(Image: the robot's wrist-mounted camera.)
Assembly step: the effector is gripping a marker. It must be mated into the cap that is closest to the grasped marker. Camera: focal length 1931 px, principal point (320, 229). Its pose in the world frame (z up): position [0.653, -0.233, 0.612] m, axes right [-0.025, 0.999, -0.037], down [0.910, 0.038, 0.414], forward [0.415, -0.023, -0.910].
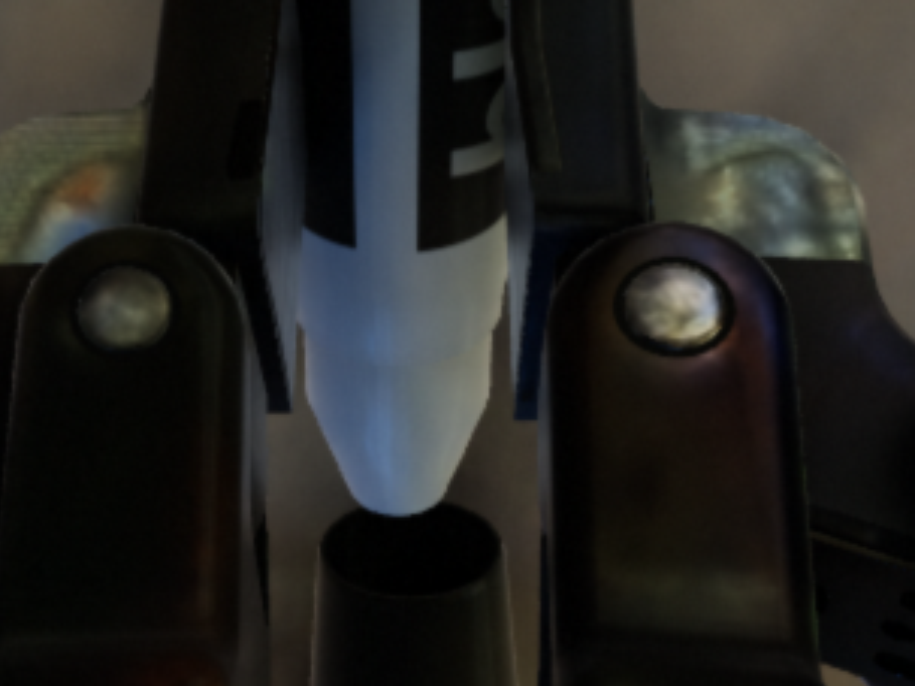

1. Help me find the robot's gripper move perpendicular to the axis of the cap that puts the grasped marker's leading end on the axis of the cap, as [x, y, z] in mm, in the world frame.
[0.0, 1.0, -2.8]

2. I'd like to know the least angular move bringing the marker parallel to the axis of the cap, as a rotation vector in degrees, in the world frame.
[1, -10, 1]

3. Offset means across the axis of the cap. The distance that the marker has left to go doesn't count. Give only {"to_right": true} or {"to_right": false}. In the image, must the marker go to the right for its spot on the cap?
{"to_right": true}

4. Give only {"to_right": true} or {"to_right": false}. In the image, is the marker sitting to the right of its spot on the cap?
{"to_right": false}

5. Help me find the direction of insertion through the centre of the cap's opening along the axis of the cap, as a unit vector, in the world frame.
[1.00, 0.06, 0.01]

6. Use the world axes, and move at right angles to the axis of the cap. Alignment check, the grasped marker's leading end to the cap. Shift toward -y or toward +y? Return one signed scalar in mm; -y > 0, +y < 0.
-1

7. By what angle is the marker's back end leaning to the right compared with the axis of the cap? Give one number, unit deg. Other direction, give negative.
1.0

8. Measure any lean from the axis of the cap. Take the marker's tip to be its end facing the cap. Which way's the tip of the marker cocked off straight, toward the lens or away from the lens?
Away

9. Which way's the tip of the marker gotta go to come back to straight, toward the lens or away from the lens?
Toward

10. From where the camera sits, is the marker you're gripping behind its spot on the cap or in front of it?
In front

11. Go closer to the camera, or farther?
Farther.

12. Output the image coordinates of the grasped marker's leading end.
(397, 482)

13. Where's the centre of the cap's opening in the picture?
(411, 546)

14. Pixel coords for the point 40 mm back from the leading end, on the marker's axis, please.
(397, 49)

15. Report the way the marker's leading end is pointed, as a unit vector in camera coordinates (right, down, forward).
[0.02, 0.83, 0.56]

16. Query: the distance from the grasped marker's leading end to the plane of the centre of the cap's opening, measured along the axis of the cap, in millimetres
8 mm

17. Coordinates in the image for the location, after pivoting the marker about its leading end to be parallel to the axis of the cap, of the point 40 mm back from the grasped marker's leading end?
(387, 10)

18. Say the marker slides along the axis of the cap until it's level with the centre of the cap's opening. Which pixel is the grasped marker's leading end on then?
(399, 565)
